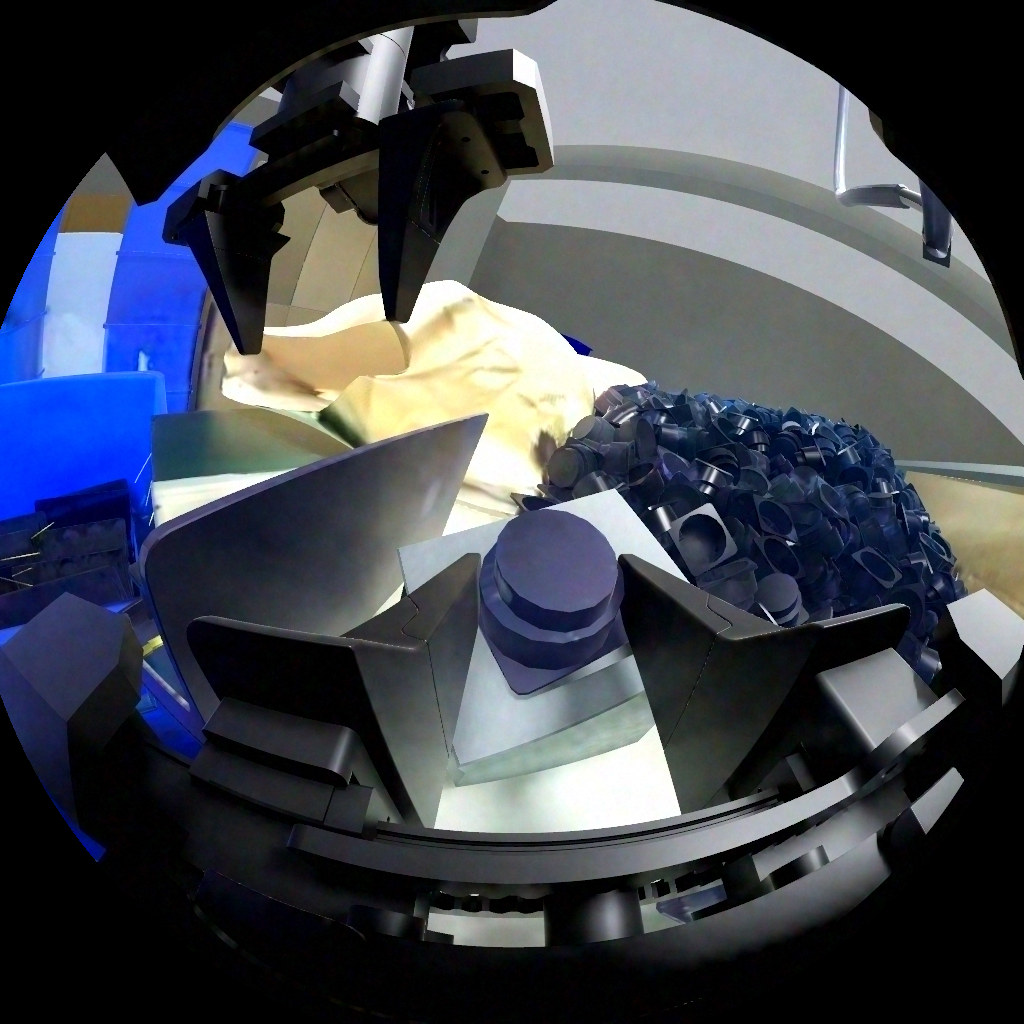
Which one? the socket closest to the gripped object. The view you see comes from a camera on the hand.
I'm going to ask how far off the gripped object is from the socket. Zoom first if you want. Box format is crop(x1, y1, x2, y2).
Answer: crop(360, 470, 770, 880)
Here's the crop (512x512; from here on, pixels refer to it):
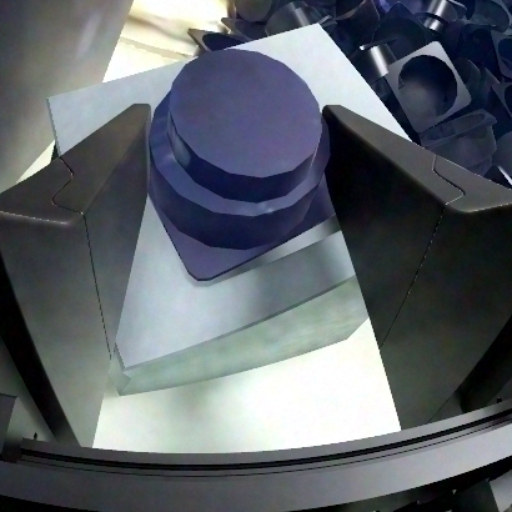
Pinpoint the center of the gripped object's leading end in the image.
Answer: (233, 177)
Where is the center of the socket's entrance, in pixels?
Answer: (245, 173)
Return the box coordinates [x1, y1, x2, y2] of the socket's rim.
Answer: [127, 81, 370, 292]
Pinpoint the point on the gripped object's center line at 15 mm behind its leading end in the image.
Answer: (239, 144)
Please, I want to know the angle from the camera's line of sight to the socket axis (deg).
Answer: 30
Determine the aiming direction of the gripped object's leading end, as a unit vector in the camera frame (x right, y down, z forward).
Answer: [-0.01, 0.71, 0.70]
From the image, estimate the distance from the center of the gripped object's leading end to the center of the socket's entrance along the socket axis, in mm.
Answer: 1
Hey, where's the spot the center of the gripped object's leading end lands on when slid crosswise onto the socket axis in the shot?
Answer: (245, 172)
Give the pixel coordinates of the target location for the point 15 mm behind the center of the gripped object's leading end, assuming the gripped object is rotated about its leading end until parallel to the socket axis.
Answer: (238, 145)
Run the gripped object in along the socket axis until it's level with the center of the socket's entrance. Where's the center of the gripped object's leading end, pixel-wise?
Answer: (233, 179)
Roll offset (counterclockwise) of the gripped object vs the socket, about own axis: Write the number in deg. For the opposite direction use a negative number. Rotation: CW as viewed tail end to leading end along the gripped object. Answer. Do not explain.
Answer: 5
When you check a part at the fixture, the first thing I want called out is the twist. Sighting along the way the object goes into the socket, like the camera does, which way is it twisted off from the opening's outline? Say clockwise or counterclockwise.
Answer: counterclockwise
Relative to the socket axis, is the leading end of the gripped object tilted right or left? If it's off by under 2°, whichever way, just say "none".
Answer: none
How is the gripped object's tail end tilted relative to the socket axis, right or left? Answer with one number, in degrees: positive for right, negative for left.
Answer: 1
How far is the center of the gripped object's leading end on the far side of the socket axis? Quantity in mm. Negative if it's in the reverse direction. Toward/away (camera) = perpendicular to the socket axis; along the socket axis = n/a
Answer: -2
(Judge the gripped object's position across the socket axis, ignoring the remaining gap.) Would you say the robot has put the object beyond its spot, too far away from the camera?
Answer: No
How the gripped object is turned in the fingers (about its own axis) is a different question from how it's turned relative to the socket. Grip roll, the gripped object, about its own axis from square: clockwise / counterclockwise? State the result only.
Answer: counterclockwise
